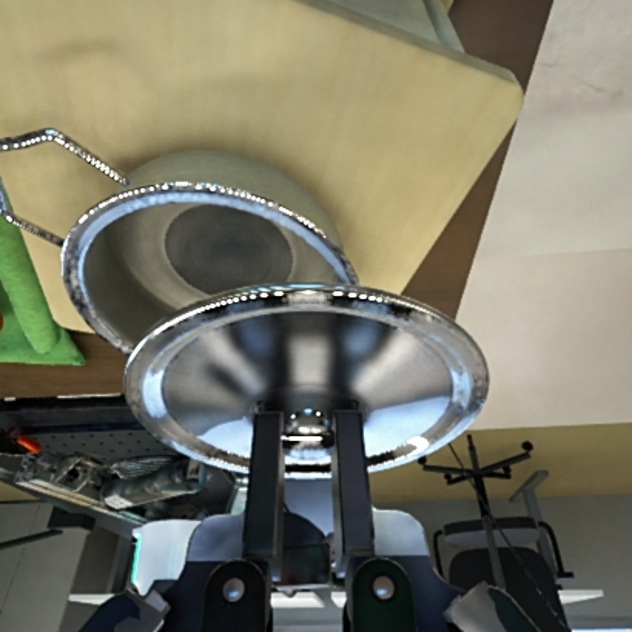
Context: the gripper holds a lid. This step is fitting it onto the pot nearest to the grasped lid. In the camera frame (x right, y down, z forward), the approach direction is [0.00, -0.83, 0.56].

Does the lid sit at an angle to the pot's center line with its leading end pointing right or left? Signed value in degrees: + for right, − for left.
-1
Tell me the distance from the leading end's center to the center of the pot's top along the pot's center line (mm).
38 mm
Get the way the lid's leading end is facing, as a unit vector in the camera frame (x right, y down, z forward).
[-0.02, -0.81, 0.59]
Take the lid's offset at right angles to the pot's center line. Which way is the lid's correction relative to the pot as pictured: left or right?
Left
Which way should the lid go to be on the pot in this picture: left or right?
left
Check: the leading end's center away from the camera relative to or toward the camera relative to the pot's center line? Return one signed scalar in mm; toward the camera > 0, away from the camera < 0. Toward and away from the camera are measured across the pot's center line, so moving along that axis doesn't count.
10
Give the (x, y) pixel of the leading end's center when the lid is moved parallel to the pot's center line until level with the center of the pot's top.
[310, 306]
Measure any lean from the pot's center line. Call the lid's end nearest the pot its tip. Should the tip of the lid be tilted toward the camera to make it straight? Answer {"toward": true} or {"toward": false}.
{"toward": true}
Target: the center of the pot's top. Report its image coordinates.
[220, 315]
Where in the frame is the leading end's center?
[308, 406]
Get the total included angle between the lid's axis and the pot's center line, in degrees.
2°
